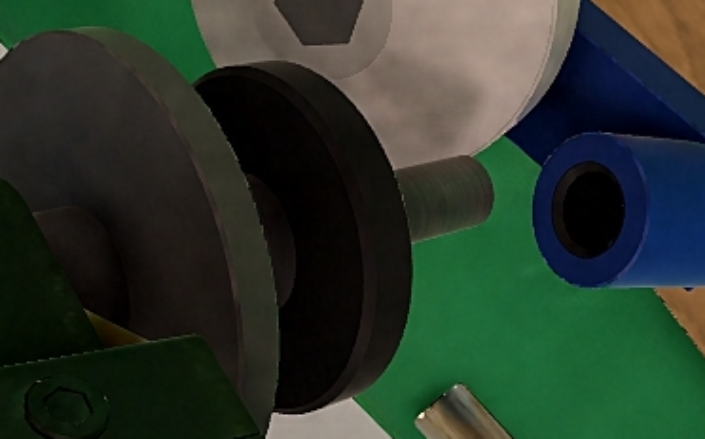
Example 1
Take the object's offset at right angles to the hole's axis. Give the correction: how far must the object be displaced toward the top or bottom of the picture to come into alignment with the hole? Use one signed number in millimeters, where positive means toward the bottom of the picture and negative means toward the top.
+1.9 mm

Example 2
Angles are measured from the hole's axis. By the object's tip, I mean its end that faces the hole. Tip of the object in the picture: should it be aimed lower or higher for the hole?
lower

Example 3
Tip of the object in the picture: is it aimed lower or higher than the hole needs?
higher

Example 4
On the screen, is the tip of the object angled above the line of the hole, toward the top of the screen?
Yes

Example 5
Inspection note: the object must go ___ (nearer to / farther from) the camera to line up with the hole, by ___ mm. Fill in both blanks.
Nearer to, 10.1 mm

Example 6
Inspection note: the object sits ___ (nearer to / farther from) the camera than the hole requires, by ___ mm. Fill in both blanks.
Farther from, 10.1 mm
